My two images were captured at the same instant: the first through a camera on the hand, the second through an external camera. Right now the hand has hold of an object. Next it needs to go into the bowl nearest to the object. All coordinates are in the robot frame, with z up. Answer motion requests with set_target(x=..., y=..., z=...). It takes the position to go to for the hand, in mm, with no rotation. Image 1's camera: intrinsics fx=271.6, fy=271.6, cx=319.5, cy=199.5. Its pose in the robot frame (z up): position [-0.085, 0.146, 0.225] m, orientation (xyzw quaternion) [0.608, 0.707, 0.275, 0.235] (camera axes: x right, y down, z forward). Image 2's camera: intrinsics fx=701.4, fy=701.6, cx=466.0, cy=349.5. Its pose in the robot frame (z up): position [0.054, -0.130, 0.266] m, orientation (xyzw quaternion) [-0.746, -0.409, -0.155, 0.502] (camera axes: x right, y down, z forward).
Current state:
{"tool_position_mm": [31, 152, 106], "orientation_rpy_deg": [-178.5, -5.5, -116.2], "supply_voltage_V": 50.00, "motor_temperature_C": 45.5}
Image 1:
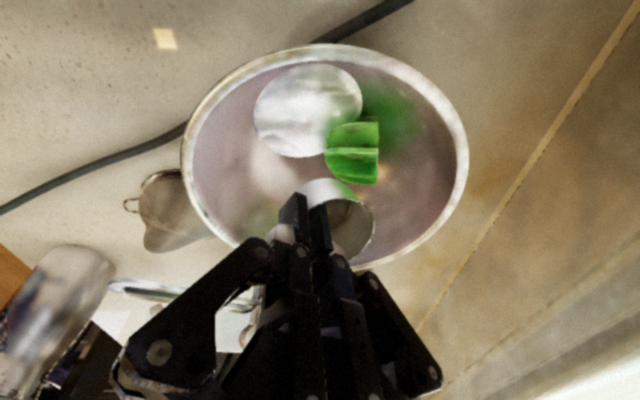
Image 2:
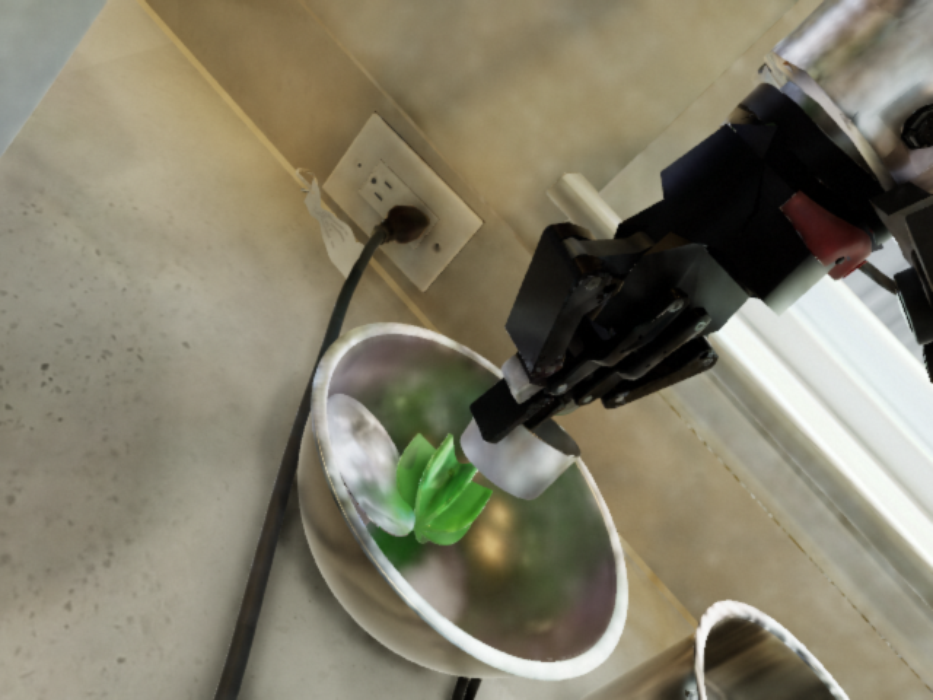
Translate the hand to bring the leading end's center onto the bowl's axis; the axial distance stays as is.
set_target(x=30, y=154, z=106)
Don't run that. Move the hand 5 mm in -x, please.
set_target(x=26, y=152, z=106)
